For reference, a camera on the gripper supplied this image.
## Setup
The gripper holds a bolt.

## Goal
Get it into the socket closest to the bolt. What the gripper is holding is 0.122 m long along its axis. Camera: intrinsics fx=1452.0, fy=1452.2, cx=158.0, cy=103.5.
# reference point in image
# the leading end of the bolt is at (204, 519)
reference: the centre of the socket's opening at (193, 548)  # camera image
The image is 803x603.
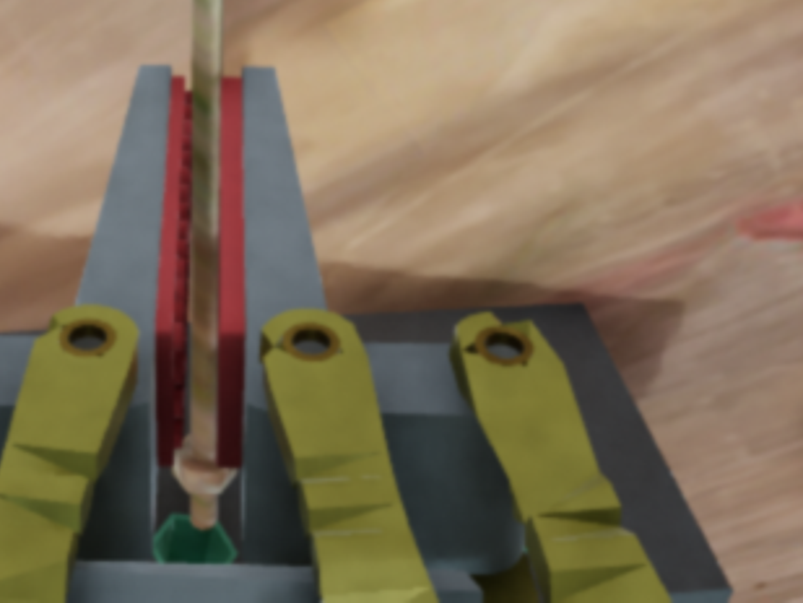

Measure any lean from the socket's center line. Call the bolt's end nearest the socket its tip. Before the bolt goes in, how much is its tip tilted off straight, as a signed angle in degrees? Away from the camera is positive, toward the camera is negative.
-9°
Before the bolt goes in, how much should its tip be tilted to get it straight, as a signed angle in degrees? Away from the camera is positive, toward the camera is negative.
+9°
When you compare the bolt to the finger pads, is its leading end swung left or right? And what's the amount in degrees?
0°
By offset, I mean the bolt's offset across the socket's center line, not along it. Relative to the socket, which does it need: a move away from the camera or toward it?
away
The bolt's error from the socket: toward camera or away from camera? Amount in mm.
Toward camera, 5 mm.
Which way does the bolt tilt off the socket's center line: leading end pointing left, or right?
Right
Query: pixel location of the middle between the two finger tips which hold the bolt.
(206, 144)
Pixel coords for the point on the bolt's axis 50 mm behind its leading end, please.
(205, 276)
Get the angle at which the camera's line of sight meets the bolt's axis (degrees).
46°
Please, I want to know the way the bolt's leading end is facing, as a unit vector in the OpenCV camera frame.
[0.01, 0.88, 0.47]
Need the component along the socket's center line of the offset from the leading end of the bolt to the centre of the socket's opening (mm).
16 mm
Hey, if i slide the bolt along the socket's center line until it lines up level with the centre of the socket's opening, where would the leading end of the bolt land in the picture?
(193, 572)
